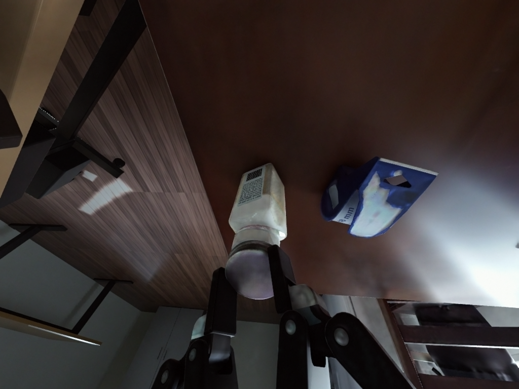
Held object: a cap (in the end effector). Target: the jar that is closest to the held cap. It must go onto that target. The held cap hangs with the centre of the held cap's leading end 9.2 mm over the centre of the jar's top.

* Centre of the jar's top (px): [255, 253]
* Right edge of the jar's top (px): [279, 256]
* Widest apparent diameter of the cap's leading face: 59 px
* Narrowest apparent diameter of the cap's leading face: 47 px
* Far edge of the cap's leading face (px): [253, 287]
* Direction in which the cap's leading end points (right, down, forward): [0.15, -0.30, 0.94]
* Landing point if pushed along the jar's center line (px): [257, 254]
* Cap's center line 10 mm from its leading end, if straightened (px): [255, 279]

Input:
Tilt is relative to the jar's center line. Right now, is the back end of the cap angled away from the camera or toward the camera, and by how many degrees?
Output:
Toward the camera, 21 degrees

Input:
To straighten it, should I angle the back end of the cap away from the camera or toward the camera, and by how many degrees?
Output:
Away from the camera, 21 degrees

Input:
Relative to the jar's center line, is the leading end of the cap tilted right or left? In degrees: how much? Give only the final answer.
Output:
6° right

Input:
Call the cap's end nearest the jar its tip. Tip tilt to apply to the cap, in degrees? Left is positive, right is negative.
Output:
+6°

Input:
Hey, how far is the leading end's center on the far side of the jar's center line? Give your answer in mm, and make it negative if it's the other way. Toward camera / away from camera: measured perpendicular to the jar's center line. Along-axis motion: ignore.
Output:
0.2
